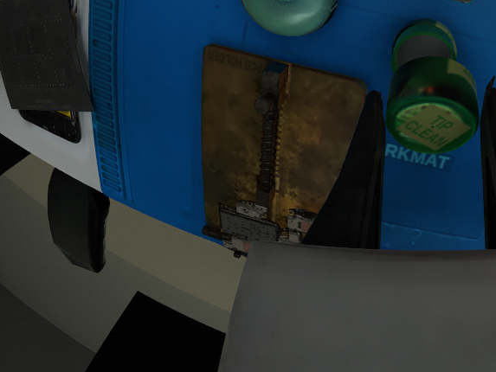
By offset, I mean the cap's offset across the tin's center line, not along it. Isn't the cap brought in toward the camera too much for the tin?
No
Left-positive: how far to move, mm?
3.3 mm
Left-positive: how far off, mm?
-3.3 mm
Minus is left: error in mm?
3.3 mm
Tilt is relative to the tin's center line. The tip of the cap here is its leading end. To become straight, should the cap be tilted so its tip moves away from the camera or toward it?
It should be tilted so its tip moves away from the camera.
